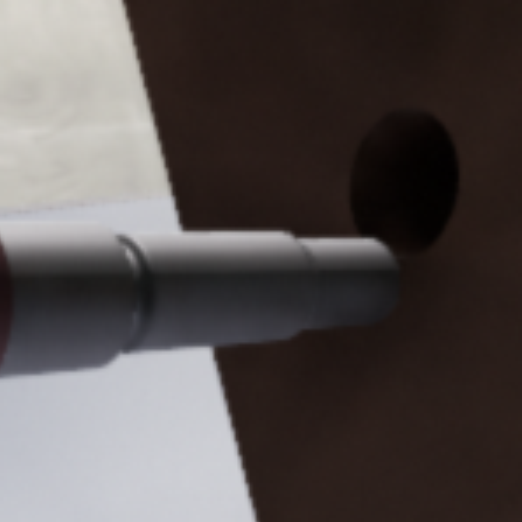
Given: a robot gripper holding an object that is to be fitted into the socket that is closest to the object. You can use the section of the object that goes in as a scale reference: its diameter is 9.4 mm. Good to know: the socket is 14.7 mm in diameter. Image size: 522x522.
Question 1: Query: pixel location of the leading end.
(378, 280)
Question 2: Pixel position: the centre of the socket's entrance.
(402, 183)
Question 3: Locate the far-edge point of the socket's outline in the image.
(349, 180)
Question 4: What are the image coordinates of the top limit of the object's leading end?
(379, 238)
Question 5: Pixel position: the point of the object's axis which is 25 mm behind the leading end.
(88, 295)
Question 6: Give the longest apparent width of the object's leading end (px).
85 px
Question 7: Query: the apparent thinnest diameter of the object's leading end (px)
55 px
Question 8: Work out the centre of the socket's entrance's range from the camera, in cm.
13.9 cm
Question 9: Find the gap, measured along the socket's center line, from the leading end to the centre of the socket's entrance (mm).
3.2 mm
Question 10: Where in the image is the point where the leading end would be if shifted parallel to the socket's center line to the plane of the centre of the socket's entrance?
(406, 282)
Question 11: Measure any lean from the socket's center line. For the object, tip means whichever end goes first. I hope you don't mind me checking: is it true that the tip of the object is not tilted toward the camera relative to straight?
No
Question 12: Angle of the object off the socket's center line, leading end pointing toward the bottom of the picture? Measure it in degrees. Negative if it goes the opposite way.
-5.1
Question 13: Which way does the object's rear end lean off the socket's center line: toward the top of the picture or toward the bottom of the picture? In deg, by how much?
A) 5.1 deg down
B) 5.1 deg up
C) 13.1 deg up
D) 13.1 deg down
A
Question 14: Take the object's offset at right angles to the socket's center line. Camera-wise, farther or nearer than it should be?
Nearer
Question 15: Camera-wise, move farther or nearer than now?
Farther
